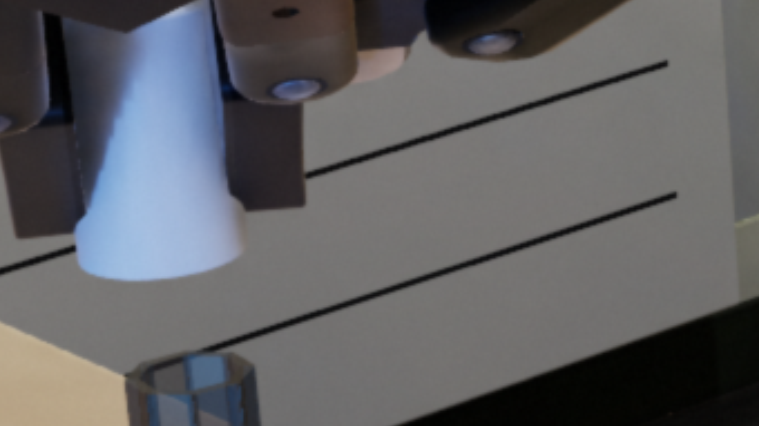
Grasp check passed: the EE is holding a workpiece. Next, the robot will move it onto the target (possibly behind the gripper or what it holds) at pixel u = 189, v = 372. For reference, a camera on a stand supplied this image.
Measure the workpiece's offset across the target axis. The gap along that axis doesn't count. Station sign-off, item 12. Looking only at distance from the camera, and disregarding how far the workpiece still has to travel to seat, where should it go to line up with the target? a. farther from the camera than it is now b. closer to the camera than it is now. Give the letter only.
b
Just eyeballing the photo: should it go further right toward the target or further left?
It should go further right.
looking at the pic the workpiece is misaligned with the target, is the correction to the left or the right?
to the right
